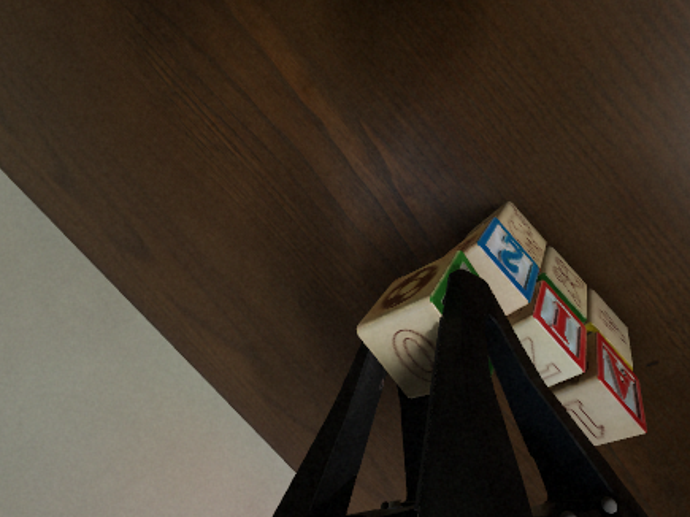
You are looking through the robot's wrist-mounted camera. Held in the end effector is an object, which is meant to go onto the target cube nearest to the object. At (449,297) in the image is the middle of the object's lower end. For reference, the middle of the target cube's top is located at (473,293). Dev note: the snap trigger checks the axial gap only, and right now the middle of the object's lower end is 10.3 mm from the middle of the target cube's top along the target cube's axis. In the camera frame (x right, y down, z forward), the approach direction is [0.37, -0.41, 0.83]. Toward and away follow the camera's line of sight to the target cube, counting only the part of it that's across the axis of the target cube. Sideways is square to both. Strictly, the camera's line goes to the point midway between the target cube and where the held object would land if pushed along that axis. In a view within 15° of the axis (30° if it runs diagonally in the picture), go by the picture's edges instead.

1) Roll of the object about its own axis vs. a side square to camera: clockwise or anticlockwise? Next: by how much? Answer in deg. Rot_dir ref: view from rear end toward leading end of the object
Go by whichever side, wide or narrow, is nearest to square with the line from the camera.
33° clockwise

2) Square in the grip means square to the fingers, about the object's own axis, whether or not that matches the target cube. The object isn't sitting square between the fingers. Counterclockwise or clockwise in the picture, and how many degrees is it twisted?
Clockwise, 2°

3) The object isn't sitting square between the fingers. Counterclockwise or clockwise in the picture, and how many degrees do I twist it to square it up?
Counterclockwise, 2°

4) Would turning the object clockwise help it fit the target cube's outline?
No.

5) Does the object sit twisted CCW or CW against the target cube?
It sits twisted 10° CW.

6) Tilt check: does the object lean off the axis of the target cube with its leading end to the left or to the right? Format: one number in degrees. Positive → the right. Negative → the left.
-3
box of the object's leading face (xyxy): [395, 247, 507, 339]
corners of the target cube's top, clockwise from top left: (423,283), (477,243), (530,303), (470,336)
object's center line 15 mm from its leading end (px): (435,323)
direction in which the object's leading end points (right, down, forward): [0.34, -0.45, 0.83]
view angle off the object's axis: 39°
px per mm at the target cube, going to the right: 2.7
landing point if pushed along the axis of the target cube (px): (458,283)
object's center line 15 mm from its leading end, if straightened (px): (434,321)
